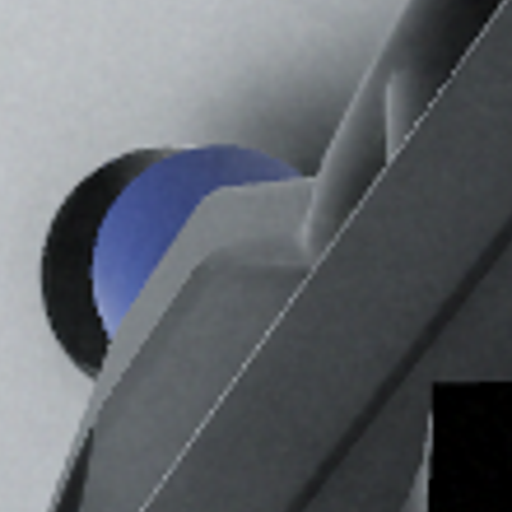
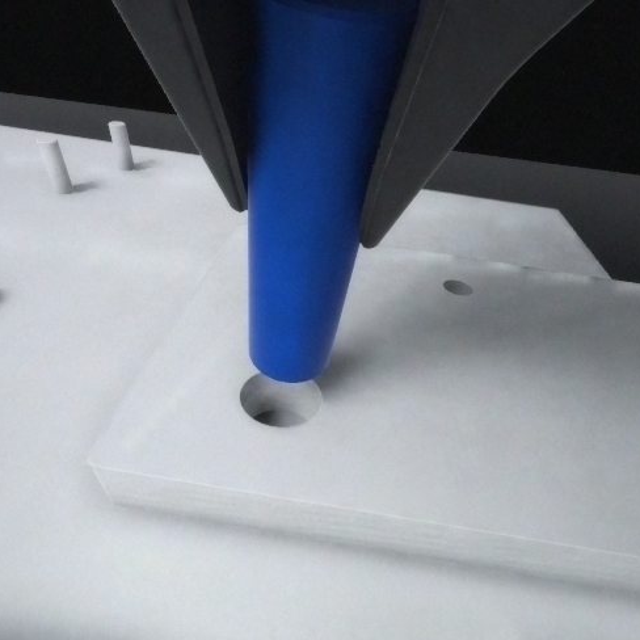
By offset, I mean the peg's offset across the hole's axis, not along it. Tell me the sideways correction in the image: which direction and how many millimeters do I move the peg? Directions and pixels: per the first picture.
Left, 1.4 mm
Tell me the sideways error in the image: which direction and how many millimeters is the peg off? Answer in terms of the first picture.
Right, 1.4 mm
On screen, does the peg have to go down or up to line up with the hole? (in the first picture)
Down
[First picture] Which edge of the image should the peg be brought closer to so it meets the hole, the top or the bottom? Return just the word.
bottom
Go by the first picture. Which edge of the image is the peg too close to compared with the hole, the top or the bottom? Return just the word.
top
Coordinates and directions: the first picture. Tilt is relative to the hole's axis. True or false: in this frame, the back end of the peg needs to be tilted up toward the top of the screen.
True
